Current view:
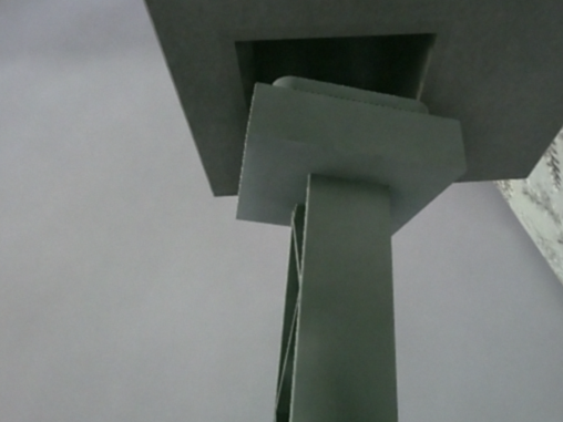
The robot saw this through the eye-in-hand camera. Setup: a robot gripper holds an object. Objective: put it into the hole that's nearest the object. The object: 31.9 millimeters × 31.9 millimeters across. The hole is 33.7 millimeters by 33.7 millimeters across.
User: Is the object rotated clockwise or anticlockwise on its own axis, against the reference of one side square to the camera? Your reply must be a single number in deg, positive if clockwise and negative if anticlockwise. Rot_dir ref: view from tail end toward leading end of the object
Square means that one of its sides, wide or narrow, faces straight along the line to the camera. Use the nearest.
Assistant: 14
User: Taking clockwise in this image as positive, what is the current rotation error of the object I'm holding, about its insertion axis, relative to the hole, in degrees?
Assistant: +12°
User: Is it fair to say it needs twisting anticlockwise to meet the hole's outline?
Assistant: Yes
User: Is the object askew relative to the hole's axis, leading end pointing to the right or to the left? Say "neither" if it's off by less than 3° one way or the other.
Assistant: Right
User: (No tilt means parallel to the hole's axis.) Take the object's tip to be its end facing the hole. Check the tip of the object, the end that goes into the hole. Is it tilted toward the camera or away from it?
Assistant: Toward the camera
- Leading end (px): (336, 131)
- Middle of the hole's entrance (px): (333, 109)
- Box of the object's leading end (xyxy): [258, 70, 435, 175]
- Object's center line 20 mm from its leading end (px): (331, 232)
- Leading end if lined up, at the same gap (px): (336, 131)
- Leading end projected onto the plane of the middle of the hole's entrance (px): (333, 110)
